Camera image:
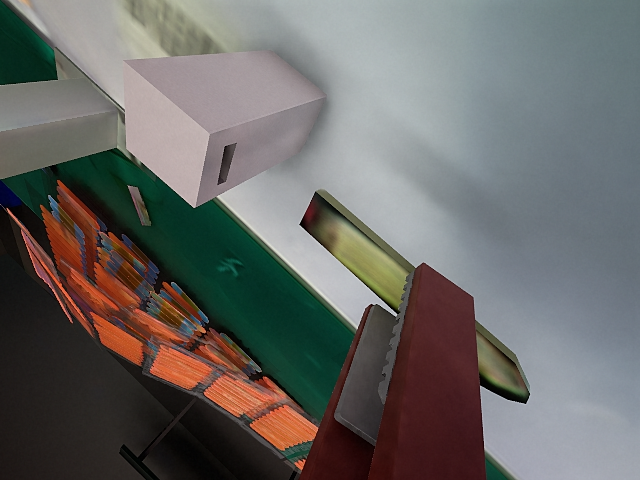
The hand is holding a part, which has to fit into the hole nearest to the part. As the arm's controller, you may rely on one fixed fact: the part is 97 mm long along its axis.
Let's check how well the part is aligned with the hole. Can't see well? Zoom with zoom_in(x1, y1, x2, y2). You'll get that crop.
zoom_in(170, 30, 500, 360)
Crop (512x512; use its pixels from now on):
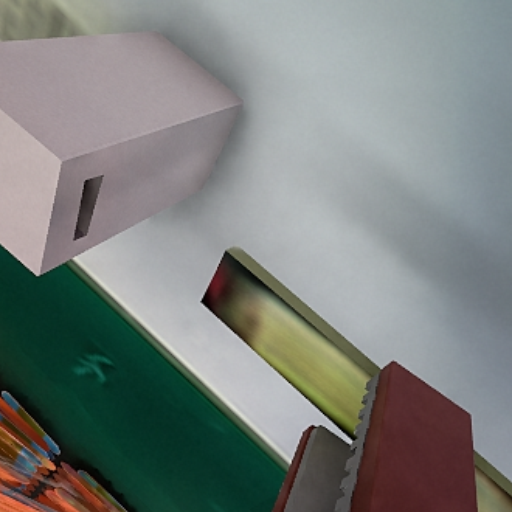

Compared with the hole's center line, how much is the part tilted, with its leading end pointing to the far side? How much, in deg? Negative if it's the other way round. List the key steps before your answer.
If it were straight, the part would be seen about 80° from end-on
It's seen about 78° from end-on
Its tail end leans 80 - 78 = 2° to the near side, so its leading end points to the far side
Final answer: 2

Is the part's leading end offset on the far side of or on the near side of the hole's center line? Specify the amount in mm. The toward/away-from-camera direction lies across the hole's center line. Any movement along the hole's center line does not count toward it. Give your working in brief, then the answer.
Leading end at [214, 273], hole at [85, 210]
Gap along the axis ≈ 34.6 mm
Pushed straight in, it lands at [103, 179]
Its miss has a component of 5.8 px to the near side
Scale that way ≈ 2.04 px/mm
Offset = 5.8 / 2.04 = 2.8 mm
Final answer: near side, 2.8 mm
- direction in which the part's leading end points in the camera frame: [-0.74, -0.66, 0.10]
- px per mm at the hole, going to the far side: 2.0
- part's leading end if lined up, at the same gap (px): [193, 302]
